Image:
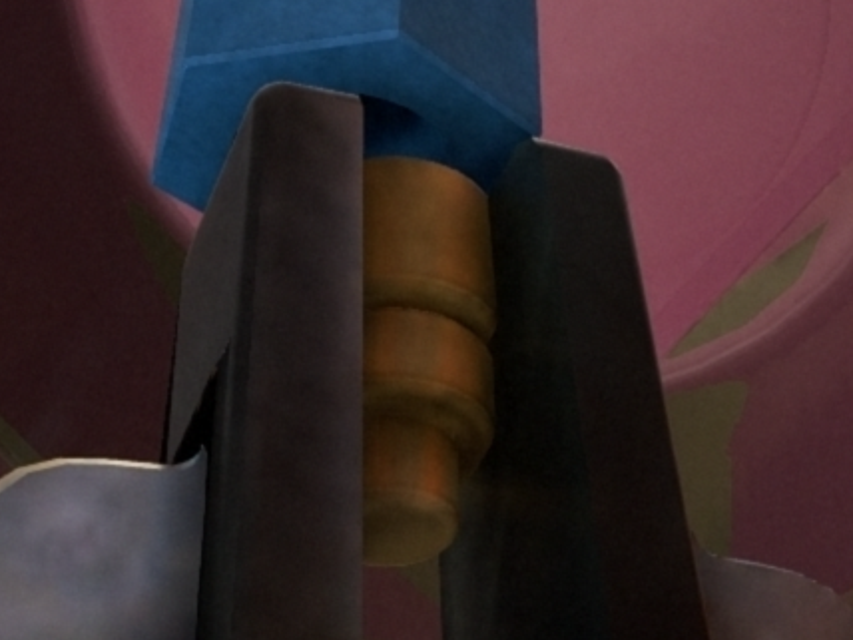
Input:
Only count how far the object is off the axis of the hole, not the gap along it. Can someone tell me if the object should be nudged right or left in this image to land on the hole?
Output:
It should be nudged left.
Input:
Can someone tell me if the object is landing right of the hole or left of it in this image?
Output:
It's landing right of it.
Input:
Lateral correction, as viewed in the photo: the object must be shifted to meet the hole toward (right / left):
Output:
Left
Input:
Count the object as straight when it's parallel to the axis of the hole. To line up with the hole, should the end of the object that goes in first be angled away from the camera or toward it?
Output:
toward
